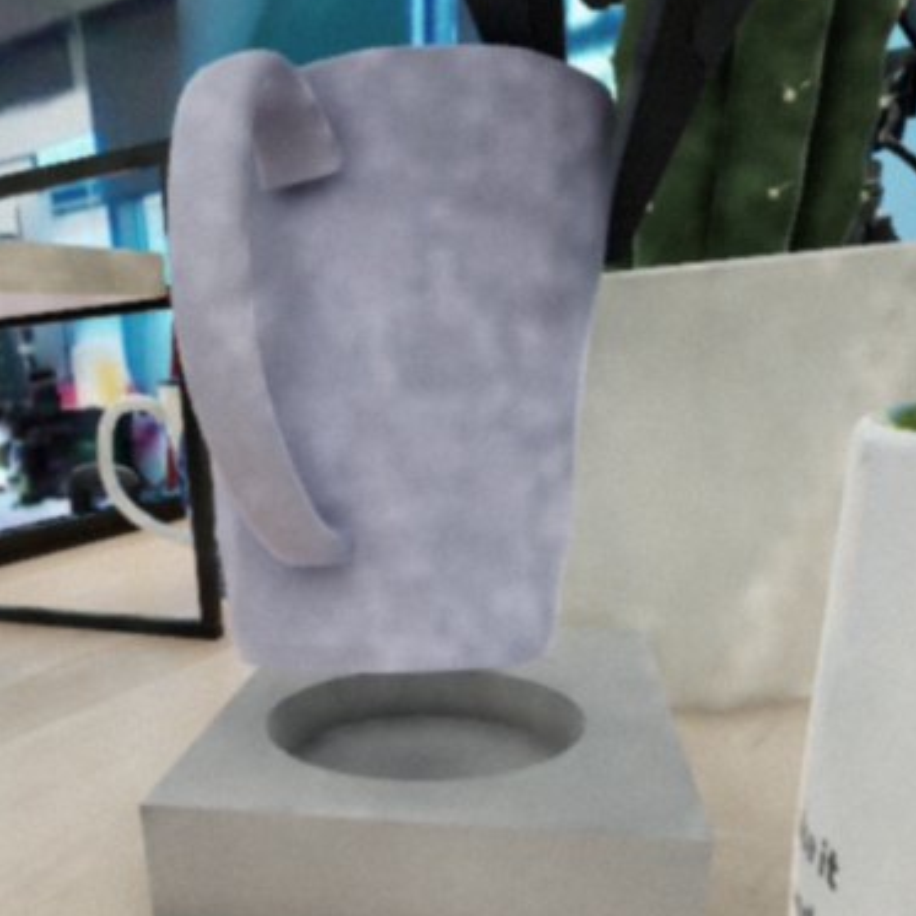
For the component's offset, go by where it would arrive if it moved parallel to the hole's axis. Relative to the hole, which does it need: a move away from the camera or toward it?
away
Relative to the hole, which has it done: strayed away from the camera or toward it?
toward
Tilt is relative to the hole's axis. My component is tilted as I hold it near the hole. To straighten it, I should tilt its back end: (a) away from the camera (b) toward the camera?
b
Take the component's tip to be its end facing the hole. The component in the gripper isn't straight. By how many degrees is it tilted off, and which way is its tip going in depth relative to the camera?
11°, tip toward the camera
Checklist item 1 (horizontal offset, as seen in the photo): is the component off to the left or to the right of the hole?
Left
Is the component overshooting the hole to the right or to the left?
left
